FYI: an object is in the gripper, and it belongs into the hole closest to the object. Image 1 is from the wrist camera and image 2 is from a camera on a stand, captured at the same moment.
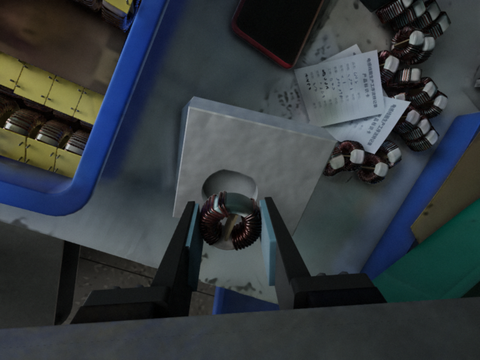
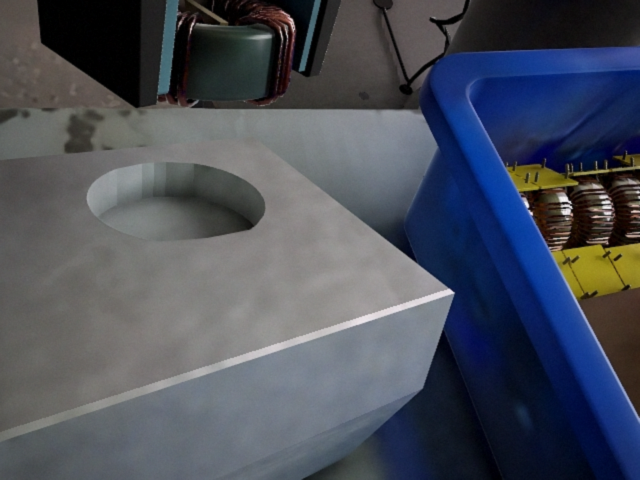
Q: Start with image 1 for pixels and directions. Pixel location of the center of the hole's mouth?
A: (229, 193)
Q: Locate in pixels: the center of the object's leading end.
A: (230, 212)
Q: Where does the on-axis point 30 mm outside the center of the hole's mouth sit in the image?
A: (230, 219)
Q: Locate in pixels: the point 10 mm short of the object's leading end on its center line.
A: (230, 222)
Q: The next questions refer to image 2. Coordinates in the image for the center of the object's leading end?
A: (200, 86)
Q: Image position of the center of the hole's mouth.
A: (179, 197)
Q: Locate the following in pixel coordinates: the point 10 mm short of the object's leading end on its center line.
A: (203, 37)
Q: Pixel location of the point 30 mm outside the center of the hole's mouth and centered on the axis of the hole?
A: (185, 74)
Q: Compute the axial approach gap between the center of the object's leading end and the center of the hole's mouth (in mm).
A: 29.1
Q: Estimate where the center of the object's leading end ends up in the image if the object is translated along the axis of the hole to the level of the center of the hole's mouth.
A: (193, 207)
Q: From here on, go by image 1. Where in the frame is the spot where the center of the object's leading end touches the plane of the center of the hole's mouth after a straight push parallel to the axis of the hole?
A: (229, 187)
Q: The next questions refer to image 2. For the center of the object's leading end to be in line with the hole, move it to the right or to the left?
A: Left
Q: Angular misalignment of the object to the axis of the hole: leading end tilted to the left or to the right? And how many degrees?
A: 1° right
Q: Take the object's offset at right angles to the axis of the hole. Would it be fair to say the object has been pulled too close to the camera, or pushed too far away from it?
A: pulled
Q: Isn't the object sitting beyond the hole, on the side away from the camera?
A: No
